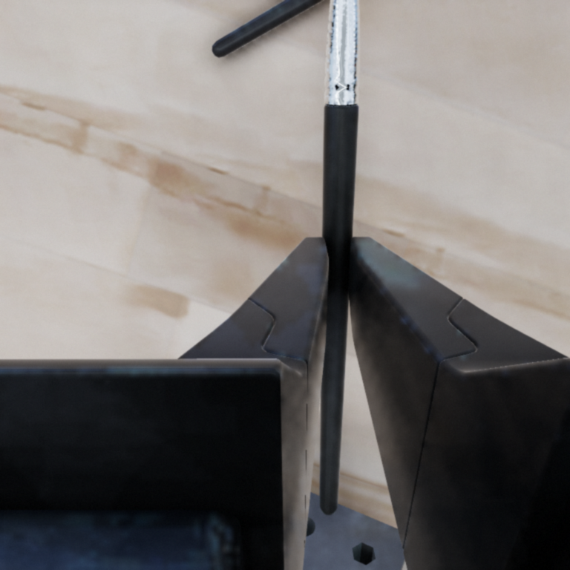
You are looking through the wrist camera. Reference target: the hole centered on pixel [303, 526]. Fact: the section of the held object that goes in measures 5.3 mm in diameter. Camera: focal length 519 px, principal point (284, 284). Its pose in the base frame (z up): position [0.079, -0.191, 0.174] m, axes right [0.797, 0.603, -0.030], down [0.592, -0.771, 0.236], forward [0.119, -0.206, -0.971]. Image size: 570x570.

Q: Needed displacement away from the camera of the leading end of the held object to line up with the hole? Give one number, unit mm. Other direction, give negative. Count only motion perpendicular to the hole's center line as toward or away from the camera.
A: 0.2
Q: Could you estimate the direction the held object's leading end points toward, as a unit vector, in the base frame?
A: [0.60, -0.77, -0.22]
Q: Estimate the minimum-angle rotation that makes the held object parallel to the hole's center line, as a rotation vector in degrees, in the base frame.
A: [0, 0, -1]
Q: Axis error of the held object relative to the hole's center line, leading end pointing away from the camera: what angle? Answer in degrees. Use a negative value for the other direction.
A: 0
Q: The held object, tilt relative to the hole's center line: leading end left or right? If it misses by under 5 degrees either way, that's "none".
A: none
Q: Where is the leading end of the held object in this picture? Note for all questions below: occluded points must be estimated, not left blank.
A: (328, 511)
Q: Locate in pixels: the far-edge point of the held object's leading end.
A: (328, 504)
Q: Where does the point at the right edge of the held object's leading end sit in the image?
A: (336, 511)
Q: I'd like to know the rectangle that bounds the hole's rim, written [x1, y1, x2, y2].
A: [291, 516, 315, 536]
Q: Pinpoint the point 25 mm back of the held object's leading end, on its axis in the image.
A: (330, 441)
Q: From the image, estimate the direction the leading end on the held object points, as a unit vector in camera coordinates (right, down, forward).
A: [0.02, 0.89, 0.45]
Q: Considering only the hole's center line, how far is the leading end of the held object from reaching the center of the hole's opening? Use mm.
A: 6.9 mm
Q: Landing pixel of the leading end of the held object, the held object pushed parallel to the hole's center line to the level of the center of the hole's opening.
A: (327, 528)
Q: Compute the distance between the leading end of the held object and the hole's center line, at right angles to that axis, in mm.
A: 6.7
